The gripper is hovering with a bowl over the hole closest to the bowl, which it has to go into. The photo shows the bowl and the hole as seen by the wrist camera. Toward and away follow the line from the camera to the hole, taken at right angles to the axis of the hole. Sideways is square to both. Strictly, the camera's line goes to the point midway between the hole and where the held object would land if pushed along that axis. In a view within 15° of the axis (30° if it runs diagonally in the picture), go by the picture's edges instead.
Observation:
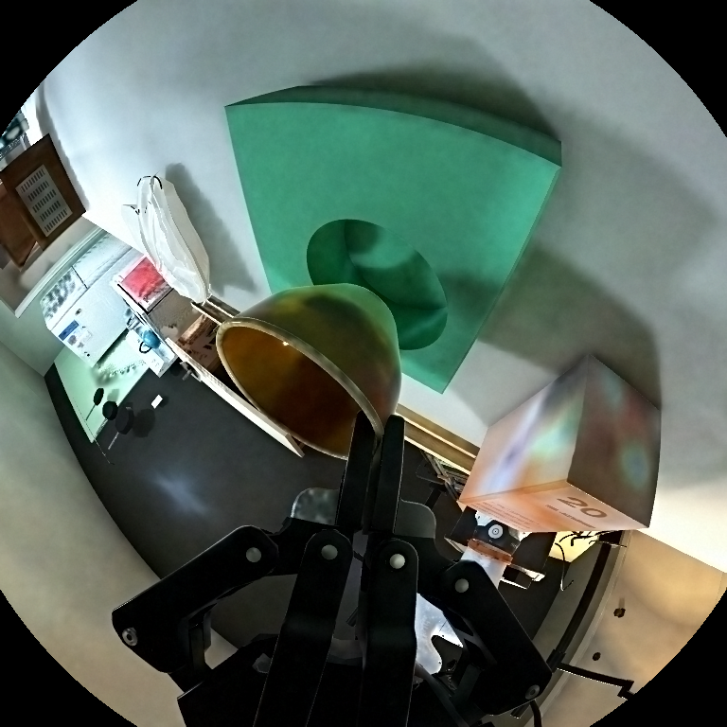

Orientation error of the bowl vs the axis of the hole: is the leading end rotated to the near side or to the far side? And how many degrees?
9 deg to the far side
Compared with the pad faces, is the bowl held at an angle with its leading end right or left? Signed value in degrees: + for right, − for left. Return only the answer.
20
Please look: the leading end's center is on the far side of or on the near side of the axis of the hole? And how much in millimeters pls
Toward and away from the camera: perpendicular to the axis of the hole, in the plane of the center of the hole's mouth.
15 mm to the far side
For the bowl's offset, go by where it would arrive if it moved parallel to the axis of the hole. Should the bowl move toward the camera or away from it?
toward
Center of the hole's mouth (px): (370, 292)
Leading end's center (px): (359, 317)
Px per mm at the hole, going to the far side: 1.5
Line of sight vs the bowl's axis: 49 deg
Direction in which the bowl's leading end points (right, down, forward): [0.48, -0.67, 0.57]
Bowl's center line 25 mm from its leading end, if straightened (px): (326, 358)
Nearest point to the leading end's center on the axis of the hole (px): (366, 297)
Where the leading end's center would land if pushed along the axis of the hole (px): (363, 313)
